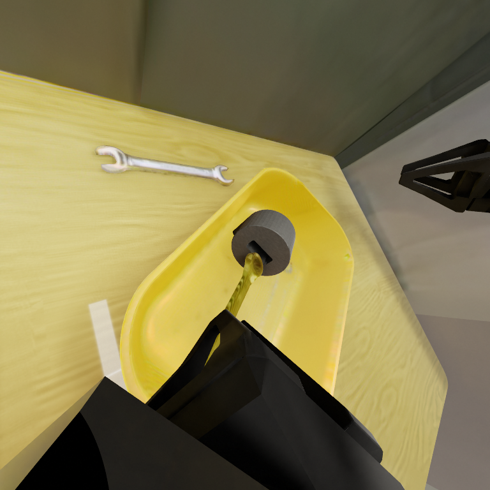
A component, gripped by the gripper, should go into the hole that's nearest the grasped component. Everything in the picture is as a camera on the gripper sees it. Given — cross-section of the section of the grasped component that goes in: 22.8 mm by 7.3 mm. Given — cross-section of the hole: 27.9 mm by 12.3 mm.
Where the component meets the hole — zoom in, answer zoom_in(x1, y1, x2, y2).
zoom_in(190, 210, 320, 340)
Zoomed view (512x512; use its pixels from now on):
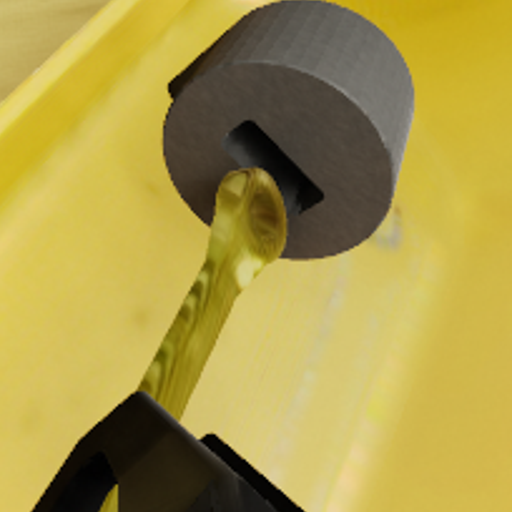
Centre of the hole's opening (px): [271, 169]
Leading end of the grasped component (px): [266, 187]
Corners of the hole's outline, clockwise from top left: [216, 141], [249, 116], [327, 197], [292, 218]
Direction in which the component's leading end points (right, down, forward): [0.35, -0.54, 0.77]
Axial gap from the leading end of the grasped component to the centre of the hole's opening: 1.2 mm
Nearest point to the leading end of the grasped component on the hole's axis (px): [270, 172]
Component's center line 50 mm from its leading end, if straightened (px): [192, 338]
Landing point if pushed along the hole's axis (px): [267, 185]
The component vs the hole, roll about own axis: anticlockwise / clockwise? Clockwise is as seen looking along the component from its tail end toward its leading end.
Clockwise
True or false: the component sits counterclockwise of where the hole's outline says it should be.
False.
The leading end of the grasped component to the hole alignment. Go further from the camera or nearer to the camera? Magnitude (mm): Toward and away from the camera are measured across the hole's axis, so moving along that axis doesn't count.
Nearer, 5.1 mm
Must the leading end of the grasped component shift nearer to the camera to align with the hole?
Yes
